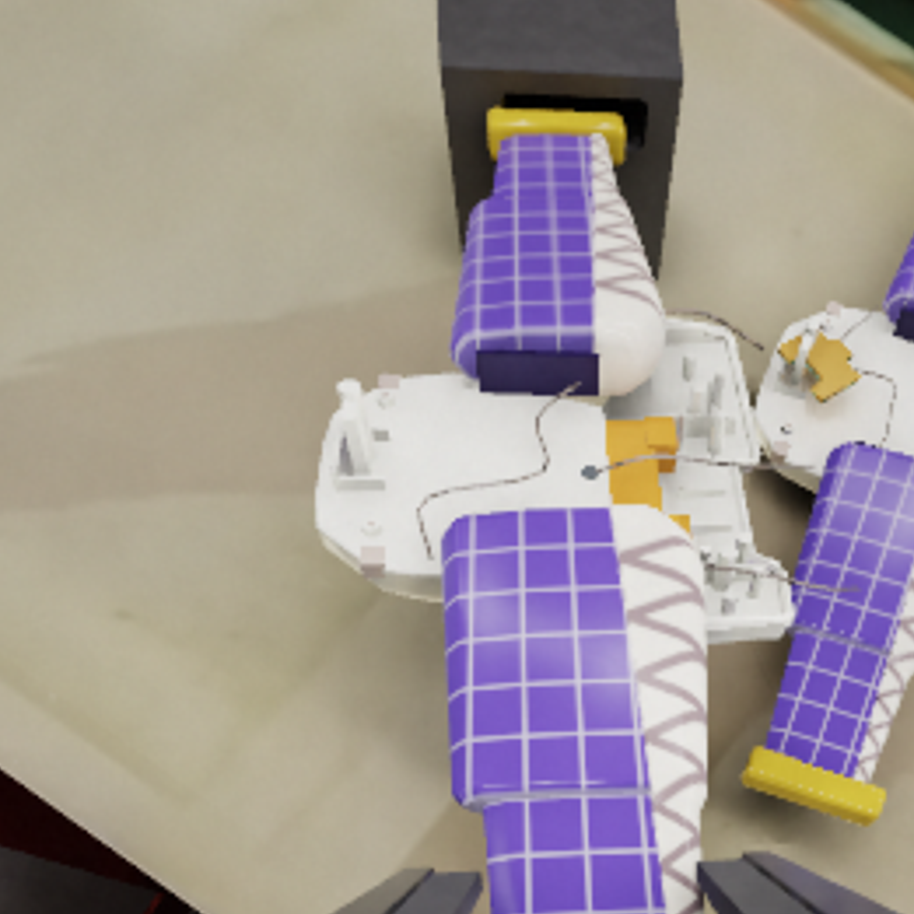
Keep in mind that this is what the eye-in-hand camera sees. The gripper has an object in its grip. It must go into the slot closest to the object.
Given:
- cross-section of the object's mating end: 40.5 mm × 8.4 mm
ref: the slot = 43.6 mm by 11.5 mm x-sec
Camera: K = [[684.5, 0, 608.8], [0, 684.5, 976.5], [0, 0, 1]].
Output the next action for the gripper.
Tilt the object's back end 13° away from the viewer, pivoting on its leading end. Move the object 5.8 mm to the right. Then guide it straight in.
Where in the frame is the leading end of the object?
(556, 129)
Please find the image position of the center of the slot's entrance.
(575, 123)
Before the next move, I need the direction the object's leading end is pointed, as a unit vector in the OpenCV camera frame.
[-0.06, -0.93, 0.37]
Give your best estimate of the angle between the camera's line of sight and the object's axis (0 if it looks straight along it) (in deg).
17
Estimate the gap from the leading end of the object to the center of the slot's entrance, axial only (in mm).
1.8
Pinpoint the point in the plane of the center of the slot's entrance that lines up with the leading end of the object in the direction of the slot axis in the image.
(555, 124)
